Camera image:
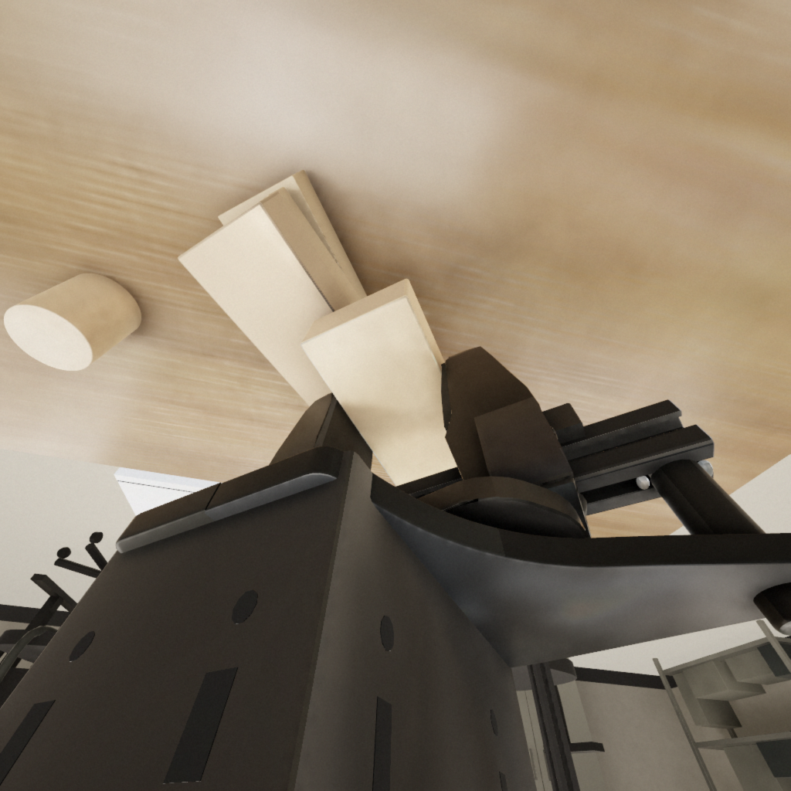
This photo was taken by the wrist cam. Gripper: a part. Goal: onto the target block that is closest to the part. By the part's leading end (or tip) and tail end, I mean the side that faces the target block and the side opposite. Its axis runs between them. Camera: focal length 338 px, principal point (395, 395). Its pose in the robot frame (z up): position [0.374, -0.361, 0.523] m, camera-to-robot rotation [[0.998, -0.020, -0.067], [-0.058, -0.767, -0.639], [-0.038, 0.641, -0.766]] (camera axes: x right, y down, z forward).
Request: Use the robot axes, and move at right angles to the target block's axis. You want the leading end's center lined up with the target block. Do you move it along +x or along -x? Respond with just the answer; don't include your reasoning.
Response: -x
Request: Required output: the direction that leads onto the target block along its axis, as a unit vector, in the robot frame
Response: [0.00, 0.00, -1.00]
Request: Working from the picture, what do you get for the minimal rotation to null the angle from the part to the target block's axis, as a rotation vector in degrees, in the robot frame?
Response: [5, 0, 0]
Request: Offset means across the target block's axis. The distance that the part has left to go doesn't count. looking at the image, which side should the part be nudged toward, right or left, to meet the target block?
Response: left
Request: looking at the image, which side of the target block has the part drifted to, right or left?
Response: right
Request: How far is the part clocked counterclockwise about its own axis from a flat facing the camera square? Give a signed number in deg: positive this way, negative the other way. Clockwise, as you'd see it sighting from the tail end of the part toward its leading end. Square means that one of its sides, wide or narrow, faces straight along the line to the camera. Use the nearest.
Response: +26
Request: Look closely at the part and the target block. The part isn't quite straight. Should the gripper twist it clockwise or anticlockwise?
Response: anticlockwise
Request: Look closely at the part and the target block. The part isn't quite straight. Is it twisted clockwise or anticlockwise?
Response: clockwise
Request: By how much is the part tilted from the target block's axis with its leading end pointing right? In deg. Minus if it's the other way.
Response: +2
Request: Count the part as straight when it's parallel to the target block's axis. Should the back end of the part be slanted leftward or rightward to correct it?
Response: It should be slanted rightward.
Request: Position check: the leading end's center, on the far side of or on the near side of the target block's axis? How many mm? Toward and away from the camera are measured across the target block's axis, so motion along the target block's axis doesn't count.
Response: far side, 5.8 mm
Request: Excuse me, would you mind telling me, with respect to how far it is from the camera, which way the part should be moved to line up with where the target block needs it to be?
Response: Nearer the camera
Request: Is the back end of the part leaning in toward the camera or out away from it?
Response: toward
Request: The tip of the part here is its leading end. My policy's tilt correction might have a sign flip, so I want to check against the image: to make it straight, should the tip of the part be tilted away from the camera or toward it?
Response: The tip should be tilted toward the camera.
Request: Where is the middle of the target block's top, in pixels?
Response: (290, 326)
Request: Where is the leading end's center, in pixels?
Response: (403, 384)
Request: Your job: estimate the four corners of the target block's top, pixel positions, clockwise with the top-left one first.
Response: (176, 258), (261, 200), (381, 379), (309, 407)
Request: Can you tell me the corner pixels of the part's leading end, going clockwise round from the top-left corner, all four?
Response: (312, 321), (407, 277), (477, 436), (400, 460)
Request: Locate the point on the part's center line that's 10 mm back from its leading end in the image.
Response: (402, 403)
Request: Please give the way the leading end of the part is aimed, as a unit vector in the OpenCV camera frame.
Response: [0.04, -0.57, 0.82]
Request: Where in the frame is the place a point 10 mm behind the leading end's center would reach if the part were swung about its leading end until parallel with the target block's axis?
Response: (402, 405)
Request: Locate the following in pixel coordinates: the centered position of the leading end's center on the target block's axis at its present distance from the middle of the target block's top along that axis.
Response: (284, 336)
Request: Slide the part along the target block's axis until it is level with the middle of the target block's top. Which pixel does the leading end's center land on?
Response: (403, 373)
